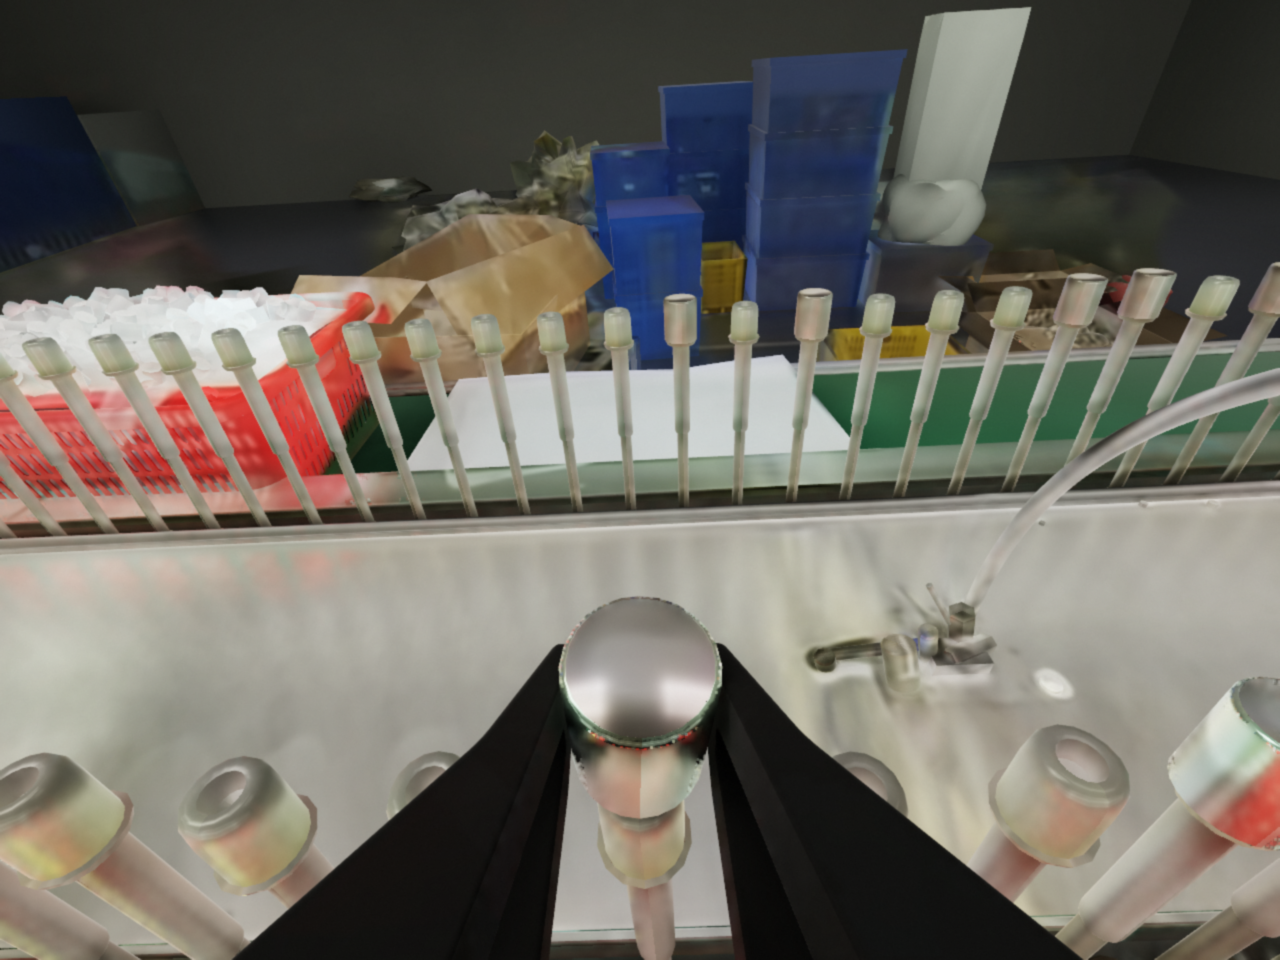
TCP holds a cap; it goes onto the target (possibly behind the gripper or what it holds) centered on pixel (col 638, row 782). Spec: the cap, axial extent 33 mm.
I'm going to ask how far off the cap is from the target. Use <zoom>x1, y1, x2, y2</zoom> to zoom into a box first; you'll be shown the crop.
<zoom>430, 520, 870, 960</zoom>
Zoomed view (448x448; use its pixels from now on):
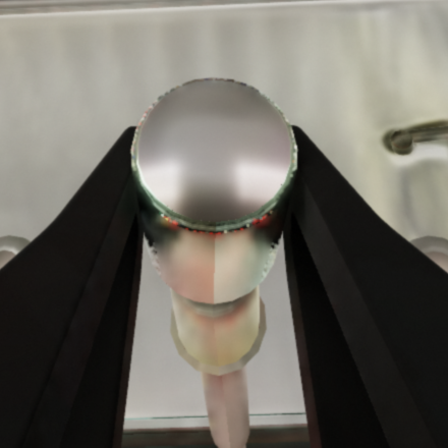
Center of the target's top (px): [212, 266]
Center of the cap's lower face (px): [212, 228]
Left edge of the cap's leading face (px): [145, 235]
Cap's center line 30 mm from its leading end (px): [214, 151]
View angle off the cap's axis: 21 degrees
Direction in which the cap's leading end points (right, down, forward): [-0.01, 0.72, 0.69]
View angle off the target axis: 26 degrees
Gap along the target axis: 27.4 mm
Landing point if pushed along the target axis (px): [219, 294]
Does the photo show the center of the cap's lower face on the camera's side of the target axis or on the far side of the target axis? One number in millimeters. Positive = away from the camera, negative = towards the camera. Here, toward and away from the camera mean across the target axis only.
-6.0
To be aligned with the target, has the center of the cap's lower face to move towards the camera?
No
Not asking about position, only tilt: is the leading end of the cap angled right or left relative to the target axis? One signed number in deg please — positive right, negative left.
-3
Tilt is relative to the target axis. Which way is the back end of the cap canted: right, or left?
It's canted right.
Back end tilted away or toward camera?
toward
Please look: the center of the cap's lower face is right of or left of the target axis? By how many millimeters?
Right, 0.9 mm
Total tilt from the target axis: 8 degrees
